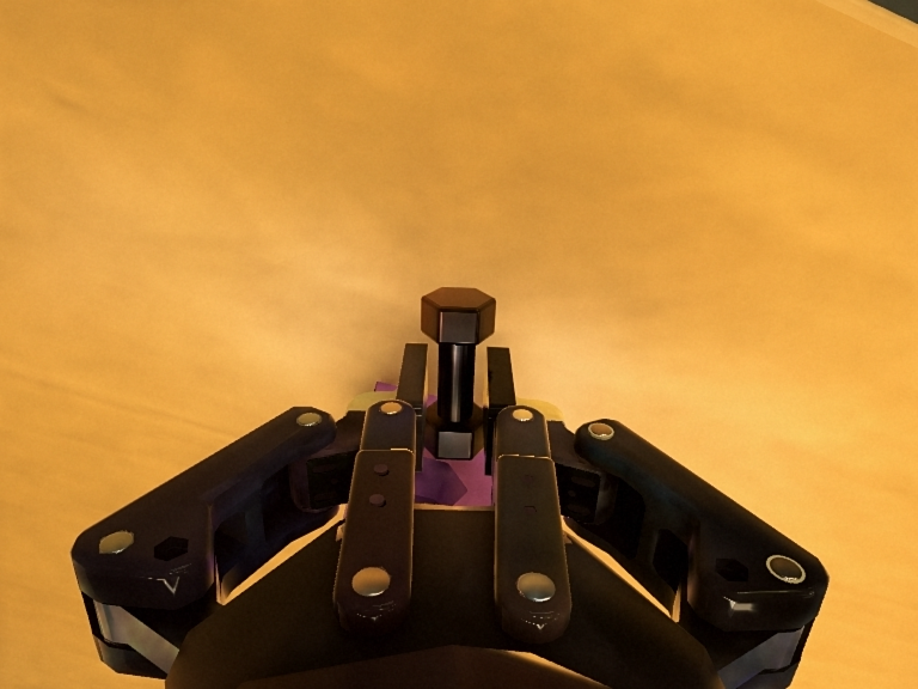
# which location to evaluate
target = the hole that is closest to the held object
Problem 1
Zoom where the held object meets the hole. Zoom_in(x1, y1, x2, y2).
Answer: zoom_in(190, 260, 560, 630)
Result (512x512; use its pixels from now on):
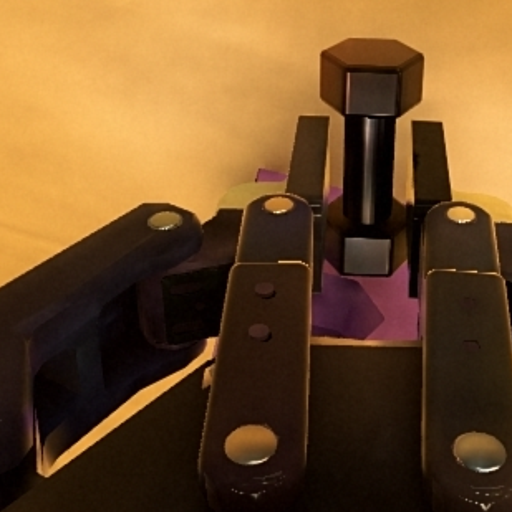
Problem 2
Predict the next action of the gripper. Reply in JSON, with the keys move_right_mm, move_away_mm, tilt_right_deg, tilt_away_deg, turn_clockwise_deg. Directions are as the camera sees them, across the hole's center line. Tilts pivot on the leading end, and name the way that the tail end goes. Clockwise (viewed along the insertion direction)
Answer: {"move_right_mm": -4.6, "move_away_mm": -2.8, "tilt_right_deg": 15, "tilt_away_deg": 0, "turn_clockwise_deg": 0}
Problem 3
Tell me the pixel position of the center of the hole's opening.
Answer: (327, 305)
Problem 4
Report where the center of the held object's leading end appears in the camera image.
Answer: (365, 257)
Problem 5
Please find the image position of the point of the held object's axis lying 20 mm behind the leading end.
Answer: (368, 178)
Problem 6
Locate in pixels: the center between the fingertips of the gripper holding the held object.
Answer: (369, 158)
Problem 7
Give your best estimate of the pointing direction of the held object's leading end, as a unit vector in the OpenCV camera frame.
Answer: [-0.03, 0.92, 0.40]
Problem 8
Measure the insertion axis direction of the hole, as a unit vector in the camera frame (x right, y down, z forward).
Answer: [-0.28, 0.87, 0.41]
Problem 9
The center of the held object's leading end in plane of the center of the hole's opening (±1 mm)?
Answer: No
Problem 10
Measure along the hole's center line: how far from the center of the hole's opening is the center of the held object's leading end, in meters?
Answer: 0.014 m
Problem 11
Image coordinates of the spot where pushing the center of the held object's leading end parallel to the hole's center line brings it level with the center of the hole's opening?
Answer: (349, 305)
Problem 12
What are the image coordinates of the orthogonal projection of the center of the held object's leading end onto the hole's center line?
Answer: (343, 257)
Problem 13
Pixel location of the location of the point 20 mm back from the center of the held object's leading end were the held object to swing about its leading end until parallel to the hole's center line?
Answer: (391, 183)
